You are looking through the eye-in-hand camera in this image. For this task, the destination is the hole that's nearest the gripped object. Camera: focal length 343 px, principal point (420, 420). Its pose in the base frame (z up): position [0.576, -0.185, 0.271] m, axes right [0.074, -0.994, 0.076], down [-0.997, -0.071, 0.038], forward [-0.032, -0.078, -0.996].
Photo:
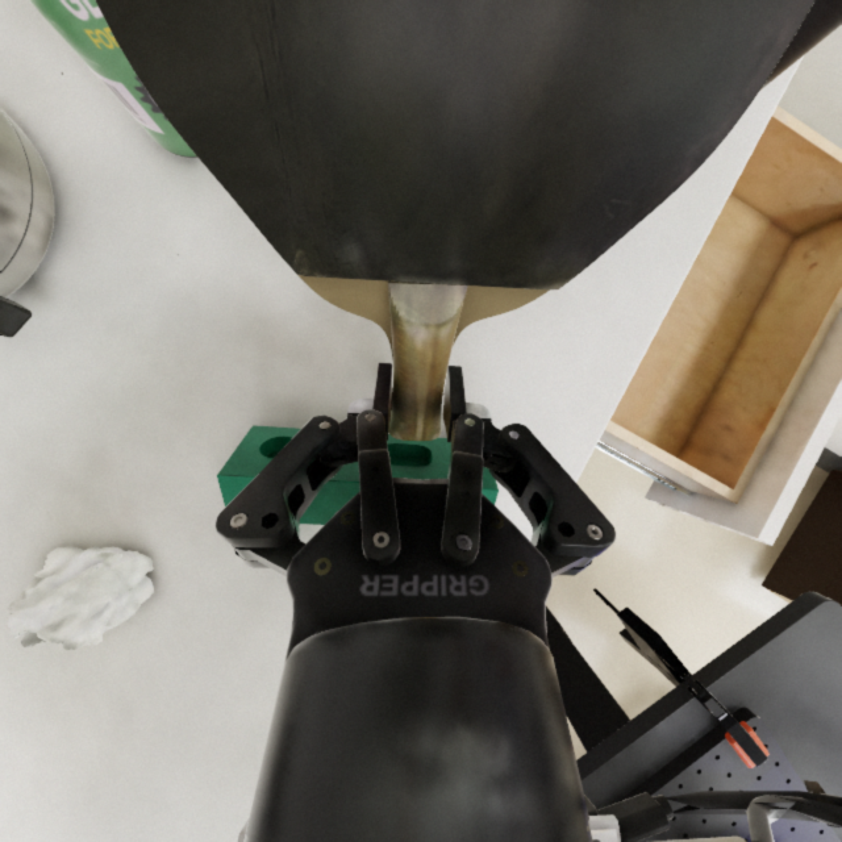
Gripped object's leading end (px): (413, 427)
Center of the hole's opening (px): (405, 454)
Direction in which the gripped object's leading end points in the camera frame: [-0.08, 0.58, 0.81]
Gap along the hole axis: 2.07 cm
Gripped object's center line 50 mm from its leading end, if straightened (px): (422, 348)
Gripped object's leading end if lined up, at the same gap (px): (408, 427)
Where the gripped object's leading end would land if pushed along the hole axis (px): (410, 454)

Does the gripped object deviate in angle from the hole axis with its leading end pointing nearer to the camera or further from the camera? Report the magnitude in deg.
Further, 23.3°

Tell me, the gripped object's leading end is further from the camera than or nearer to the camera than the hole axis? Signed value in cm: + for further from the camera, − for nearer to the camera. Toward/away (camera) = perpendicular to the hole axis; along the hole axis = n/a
0.06

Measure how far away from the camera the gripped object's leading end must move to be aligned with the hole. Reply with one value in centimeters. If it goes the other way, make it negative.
-0.06

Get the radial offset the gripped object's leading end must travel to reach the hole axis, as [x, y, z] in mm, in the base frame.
[-0.2, 3.3, 0.3]

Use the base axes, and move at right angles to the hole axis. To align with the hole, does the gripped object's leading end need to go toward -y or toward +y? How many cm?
+y, 0.33 cm

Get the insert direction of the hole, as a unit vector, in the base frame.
[-0.87, 0.00, -0.49]

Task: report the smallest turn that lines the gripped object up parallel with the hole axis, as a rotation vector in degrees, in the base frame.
[1, 23, -1]
